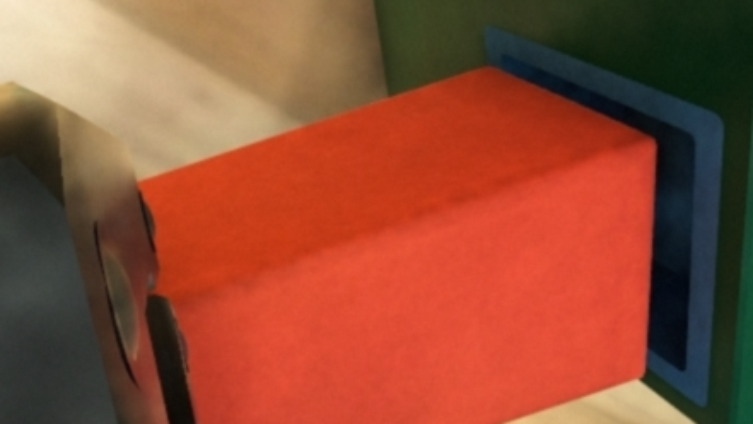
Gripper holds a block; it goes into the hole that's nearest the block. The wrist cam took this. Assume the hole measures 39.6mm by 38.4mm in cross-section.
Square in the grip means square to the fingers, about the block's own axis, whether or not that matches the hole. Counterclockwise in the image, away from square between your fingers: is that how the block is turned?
Yes

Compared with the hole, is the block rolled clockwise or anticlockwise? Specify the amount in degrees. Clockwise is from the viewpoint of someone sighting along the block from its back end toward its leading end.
2 degrees anticlockwise

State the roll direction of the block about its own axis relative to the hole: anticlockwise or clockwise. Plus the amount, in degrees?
2 degrees anticlockwise

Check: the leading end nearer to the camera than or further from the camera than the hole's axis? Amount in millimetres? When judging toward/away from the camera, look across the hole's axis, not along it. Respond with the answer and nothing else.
0.1 mm further

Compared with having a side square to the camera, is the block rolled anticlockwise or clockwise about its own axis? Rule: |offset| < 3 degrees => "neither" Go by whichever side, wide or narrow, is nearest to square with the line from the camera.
Clockwise

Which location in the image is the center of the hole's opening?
(588, 206)

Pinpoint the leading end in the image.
(566, 211)

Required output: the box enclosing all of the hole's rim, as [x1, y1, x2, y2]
[500, 52, 696, 376]

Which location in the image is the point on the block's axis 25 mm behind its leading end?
(408, 263)

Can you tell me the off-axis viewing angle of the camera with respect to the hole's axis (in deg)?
60

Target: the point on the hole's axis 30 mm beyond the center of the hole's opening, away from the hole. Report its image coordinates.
(404, 281)

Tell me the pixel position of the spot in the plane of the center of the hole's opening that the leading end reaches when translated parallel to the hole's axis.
(586, 203)
